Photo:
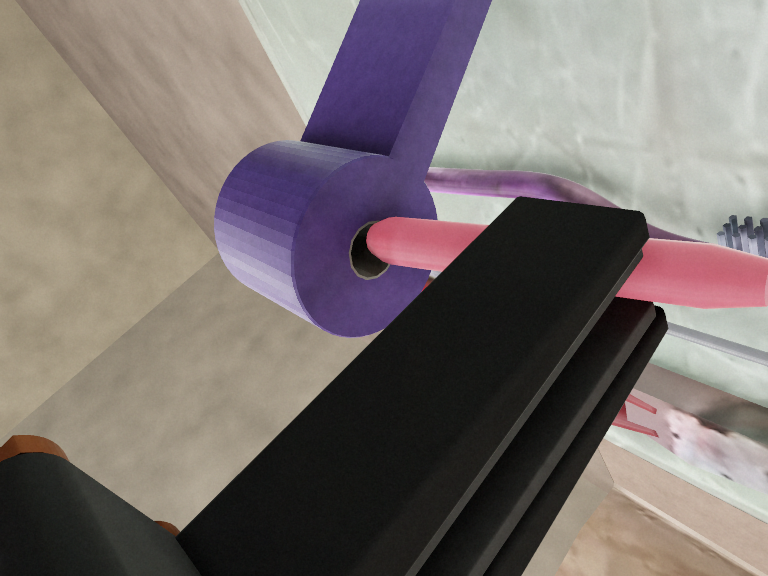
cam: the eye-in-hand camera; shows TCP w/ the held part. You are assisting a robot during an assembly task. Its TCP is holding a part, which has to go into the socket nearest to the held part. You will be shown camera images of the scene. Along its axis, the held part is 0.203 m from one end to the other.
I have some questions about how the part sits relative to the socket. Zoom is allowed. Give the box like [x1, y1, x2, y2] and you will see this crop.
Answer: [320, 180, 480, 340]
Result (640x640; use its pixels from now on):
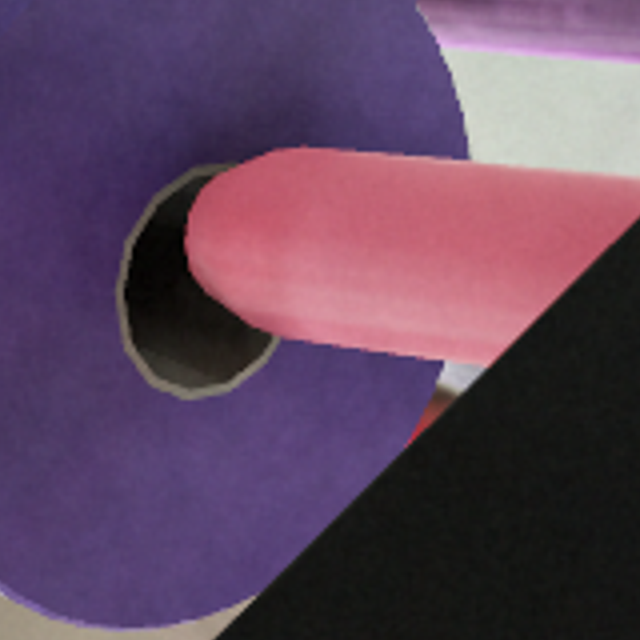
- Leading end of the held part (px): x=231, y=234
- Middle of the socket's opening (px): x=212, y=281
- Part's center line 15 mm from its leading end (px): x=446, y=263
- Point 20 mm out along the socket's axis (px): x=470, y=375
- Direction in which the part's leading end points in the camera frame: [-0.71, -0.15, 0.68]
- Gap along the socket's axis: 0.0014 m
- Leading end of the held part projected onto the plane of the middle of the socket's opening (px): x=214, y=229
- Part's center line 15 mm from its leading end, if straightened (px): x=424, y=299
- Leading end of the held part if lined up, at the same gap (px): x=228, y=287
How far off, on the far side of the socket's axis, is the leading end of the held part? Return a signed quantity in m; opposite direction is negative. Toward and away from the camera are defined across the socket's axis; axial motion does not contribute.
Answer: -0.0011
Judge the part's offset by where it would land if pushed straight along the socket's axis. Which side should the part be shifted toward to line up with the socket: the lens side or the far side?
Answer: the far side
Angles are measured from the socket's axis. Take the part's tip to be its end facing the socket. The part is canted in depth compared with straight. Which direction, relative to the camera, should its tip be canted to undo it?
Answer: Away from the camera
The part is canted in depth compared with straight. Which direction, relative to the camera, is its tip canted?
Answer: Toward the camera
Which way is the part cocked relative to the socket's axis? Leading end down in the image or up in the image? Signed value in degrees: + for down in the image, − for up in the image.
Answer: 8
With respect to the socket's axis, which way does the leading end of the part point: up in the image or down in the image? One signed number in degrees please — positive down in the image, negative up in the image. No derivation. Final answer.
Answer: 8
